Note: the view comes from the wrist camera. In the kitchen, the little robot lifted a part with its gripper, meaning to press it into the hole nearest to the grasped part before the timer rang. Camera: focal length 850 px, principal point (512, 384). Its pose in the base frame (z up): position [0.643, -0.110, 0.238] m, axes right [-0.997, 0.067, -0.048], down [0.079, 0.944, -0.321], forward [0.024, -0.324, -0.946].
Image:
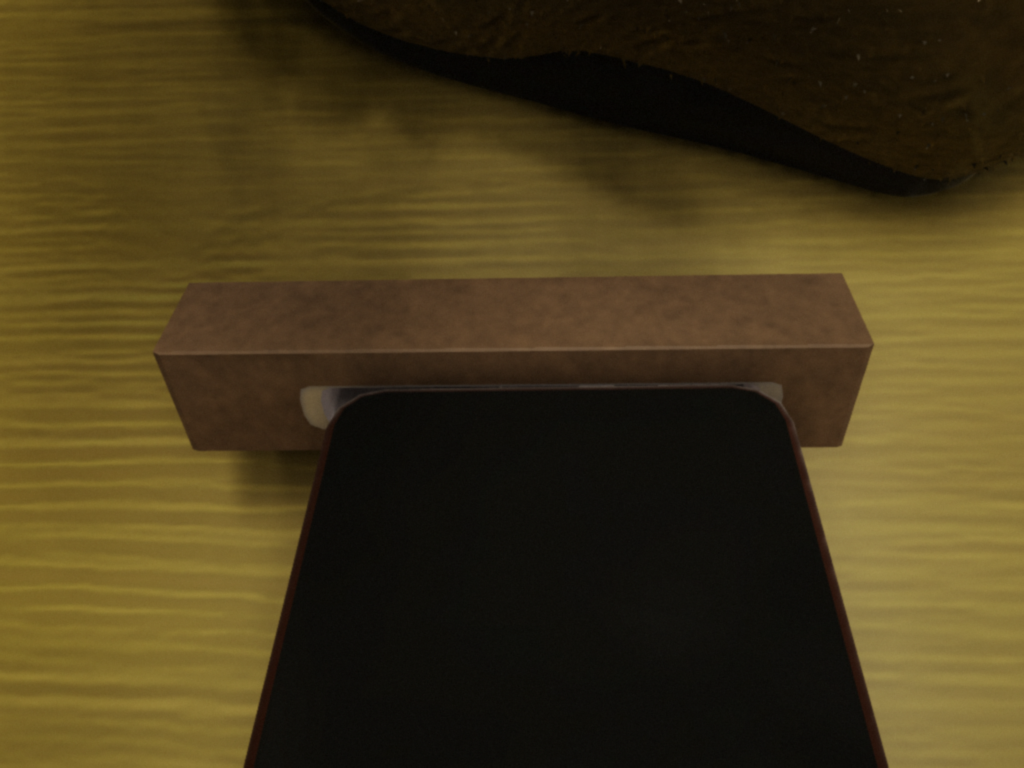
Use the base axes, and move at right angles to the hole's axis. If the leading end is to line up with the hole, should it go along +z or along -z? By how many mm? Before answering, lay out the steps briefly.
Move right ≈ -3.0 mm, along [-1.00, 0.08, -0.01]
Move farther from the camera ≈ 3.8 mm, along [0.04, 0.49, -0.87]
z: -3.0 × -0.01 + 3.8 × -0.87 = -3.3 mm
Final answer: -z, 3.3 mm
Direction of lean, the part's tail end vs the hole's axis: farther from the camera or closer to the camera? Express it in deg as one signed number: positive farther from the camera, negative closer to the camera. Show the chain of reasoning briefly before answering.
If it were straight, the part would be seen about 43° from end-on
It's seen about 46° from end-on
Its tail end leans 46 - 43 = 3° farther from the camera, so its leading end points closer to the camera
Final answer: 3
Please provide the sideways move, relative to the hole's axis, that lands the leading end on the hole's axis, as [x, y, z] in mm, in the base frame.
[3.2, 1.6, -3.3]
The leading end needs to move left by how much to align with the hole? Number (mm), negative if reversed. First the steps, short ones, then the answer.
Leading end at (556, 399), hole at (538, 406)
Gap along the axis ≈ 2.3 mm
Pushed straight in, it lands at (556, 389)
Its miss has a component of 17.9 px right
Scale that way ≈ 5.89 px/mm
Offset = 17.9 / 5.89 = 3.0 mm
Final answer: 3.0
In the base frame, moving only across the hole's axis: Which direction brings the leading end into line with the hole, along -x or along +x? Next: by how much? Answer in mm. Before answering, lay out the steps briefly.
Move right ≈ -3.0 mm, along [-1.00, 0.08, -0.01]
Move farther from the camera ≈ 3.8 mm, along [0.04, 0.49, -0.87]
x: -3.0 × -1.0 + 3.8 × 0.04 = 3.2 mm
Final answer: +x, 3.2 mm
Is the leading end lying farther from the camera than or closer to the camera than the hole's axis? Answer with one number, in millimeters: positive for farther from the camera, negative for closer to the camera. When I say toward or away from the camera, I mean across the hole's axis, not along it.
-3.8
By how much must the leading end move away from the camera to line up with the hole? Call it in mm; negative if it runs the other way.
3.8
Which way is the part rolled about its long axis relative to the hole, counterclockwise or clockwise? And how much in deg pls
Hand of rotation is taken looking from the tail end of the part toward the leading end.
counterclockwise, 1°
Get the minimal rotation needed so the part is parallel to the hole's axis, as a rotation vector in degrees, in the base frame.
[3, 0, 0]
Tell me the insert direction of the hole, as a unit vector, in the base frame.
[-0.06, -0.87, -0.49]
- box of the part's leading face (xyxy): [357, 379, 760, 417]
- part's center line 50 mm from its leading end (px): (559, 688)
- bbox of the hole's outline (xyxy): [317, 384, 763, 427]
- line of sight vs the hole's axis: 44°
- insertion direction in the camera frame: [0.03, -0.67, 0.74]
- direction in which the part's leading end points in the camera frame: [0.03, -0.71, 0.70]
